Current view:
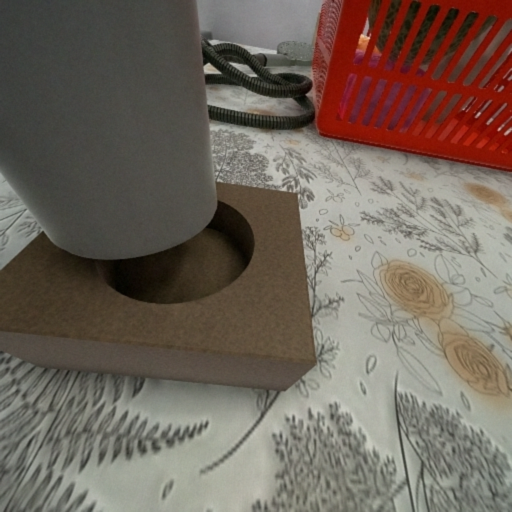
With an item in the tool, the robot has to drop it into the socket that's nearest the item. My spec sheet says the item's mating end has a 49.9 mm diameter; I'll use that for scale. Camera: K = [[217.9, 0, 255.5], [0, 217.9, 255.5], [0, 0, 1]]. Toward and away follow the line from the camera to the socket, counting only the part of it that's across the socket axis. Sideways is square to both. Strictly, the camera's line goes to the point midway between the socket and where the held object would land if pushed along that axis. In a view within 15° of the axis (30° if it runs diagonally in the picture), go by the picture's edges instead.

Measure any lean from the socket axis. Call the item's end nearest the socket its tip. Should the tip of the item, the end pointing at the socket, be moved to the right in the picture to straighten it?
No
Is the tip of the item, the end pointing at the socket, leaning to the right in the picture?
Yes
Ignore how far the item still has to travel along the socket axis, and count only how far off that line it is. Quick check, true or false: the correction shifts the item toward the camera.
True
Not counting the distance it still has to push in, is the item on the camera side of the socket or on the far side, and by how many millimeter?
On the far side, 8 mm.
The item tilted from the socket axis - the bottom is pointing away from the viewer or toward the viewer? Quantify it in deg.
9 deg toward
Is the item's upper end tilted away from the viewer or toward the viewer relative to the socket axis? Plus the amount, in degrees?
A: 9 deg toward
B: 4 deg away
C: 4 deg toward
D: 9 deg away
D
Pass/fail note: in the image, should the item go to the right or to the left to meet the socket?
To the right
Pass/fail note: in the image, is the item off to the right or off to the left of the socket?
Off to the left
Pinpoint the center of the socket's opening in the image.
(180, 237)
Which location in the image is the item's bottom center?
(143, 211)
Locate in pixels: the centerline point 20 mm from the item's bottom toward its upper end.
(120, 147)
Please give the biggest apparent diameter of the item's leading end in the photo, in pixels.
166
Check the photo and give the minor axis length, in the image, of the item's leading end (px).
73
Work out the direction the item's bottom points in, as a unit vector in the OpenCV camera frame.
[-0.02, 0.75, 0.66]
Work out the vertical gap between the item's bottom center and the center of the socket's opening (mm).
7
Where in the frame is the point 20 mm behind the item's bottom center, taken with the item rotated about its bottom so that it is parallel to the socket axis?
(123, 151)
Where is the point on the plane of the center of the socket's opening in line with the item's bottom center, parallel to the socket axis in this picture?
(148, 227)
